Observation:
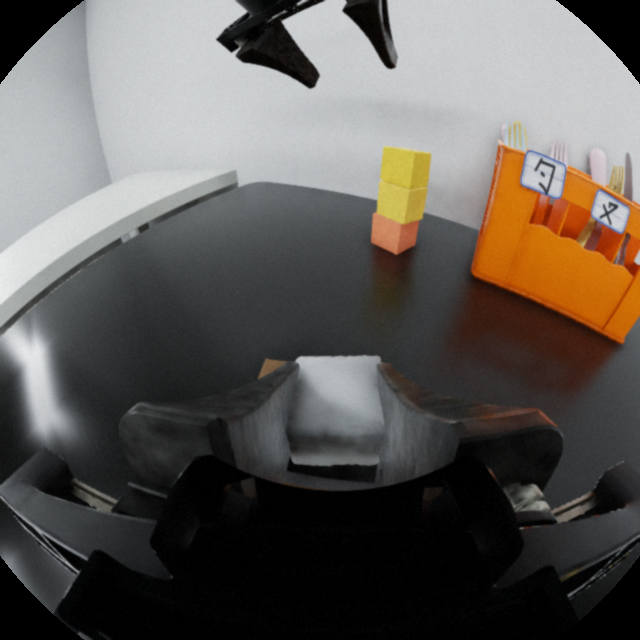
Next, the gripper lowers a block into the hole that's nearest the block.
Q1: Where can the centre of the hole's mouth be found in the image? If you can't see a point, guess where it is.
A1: x=336, y=432
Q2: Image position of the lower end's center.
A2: x=335, y=429
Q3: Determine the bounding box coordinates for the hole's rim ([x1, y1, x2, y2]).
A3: [277, 386, 386, 484]
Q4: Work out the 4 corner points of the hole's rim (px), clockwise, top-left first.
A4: x=300, y=386, x=386, y=397, x=379, y=484, x=277, y=469
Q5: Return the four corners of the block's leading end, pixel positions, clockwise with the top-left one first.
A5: x=298, y=394, x=374, y=395, x=380, y=467, x=289, y=465
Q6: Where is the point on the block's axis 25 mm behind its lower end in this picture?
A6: x=336, y=392
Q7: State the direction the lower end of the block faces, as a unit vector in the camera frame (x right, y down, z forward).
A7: [0.04, 0.79, 0.61]
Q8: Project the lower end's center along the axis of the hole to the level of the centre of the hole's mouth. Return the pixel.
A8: x=335, y=430
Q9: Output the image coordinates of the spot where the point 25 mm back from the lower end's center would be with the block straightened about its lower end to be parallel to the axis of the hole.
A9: x=337, y=399
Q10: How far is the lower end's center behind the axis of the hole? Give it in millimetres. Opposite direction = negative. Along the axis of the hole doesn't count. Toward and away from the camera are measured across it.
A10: 1
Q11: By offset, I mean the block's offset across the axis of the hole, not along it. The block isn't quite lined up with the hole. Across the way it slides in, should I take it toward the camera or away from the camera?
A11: toward
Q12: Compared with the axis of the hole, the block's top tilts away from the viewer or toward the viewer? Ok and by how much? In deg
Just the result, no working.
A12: away, 6 deg
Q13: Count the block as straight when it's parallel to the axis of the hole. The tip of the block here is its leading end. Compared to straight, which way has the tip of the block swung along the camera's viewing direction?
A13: Toward the camera
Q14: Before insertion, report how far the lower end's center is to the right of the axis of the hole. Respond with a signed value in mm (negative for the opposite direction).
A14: 0
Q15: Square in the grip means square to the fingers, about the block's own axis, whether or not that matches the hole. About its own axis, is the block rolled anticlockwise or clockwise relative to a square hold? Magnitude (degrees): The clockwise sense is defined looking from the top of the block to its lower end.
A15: 0 deg
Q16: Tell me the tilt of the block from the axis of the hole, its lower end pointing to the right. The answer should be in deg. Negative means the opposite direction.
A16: 1
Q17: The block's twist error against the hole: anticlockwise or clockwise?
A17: The twist error is anticlockwise.
